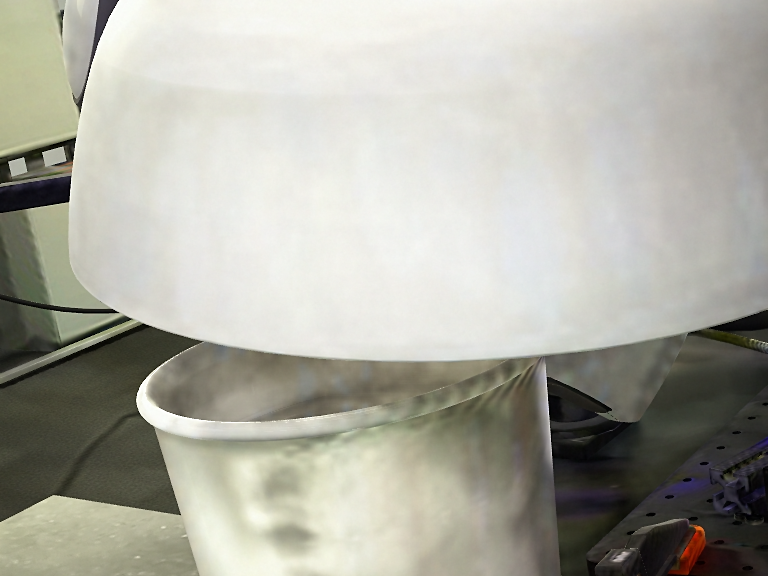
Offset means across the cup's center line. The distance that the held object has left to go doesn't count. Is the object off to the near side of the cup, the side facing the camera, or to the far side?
far

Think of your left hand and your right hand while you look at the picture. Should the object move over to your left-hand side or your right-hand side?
It should move over to the left-hand side.

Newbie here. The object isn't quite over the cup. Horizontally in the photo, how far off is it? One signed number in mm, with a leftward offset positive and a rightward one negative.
-31.5 mm

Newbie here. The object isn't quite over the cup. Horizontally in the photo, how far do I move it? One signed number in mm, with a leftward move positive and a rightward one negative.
+31.5 mm

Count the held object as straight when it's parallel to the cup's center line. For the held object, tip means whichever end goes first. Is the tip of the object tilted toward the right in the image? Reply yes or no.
no

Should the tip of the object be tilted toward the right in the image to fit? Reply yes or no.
yes

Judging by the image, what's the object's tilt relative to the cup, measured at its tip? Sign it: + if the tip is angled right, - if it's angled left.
-6°

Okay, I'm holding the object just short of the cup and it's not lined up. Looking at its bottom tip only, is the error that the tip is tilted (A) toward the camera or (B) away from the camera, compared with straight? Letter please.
B
